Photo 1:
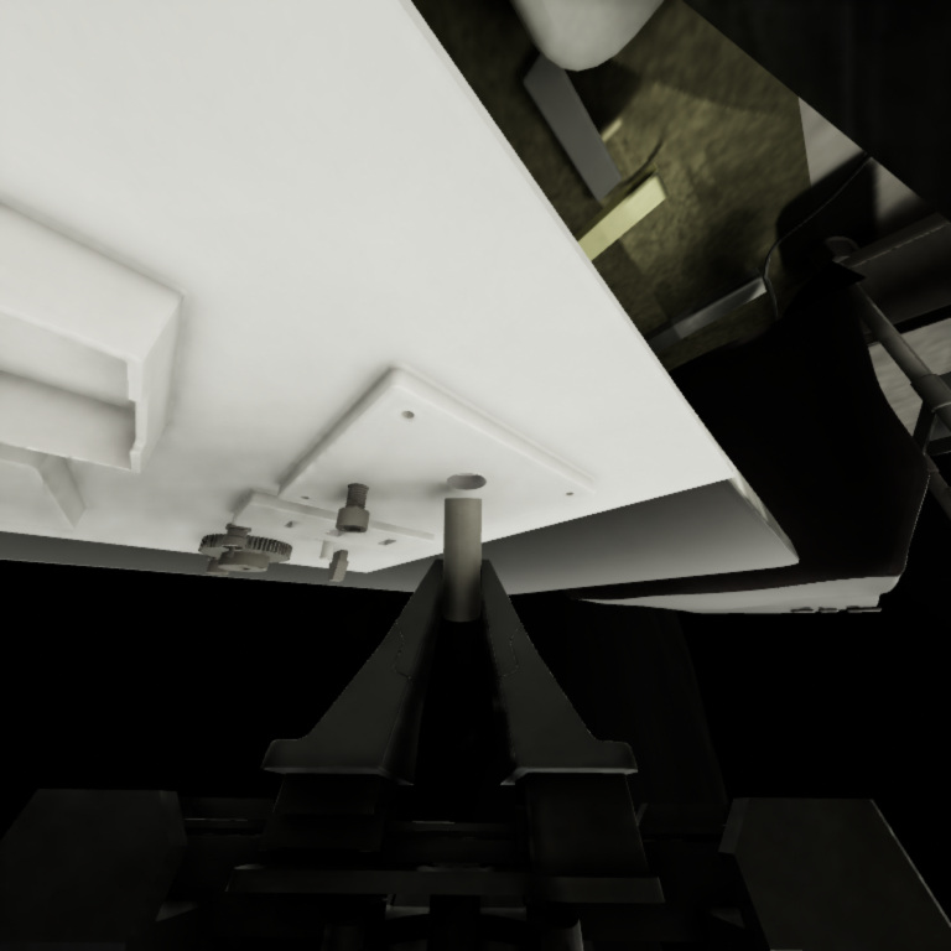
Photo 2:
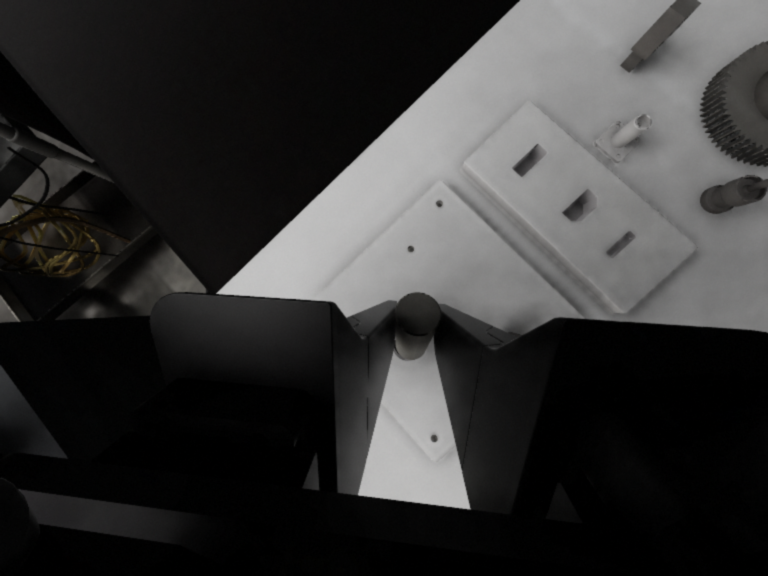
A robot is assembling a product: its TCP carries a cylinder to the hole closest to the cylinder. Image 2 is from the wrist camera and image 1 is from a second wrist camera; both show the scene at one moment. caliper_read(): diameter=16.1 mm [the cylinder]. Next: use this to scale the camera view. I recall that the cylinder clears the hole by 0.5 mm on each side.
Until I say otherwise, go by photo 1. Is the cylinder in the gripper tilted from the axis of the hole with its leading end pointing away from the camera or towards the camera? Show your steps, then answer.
If it were straight, the cylinder would be seen about 68° from end-on
It's seen about 90° from end-on
Its back end leans 90 - 68 = 22° away from the camera, so its leading end points towards the camera
Answer: Towards
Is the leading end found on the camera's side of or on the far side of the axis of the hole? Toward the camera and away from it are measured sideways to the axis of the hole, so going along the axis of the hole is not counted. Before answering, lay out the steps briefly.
Leading end at (463, 498), hole at (466, 482)
Gap along the axis ≈ 6.9 mm
Pushed straight in, it lands at (463, 483)
Its miss has a component of 1.5 px away from the camera
Scale that way ≈ 0.95 px/mm
Offset = 1.5 / 0.95 = 1.6 mm
Answer: Far side
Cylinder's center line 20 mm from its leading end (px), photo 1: (462, 545)
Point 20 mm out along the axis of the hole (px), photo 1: (466, 526)
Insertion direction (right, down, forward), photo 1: [-0.01, -0.90, 0.44]
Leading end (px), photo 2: (411, 344)
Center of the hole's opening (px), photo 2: (408, 344)
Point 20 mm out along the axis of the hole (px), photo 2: (408, 351)
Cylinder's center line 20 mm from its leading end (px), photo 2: (413, 334)
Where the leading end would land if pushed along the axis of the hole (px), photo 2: (410, 342)
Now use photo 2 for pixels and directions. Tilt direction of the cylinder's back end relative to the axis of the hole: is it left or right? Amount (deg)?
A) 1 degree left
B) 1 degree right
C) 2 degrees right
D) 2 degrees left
C
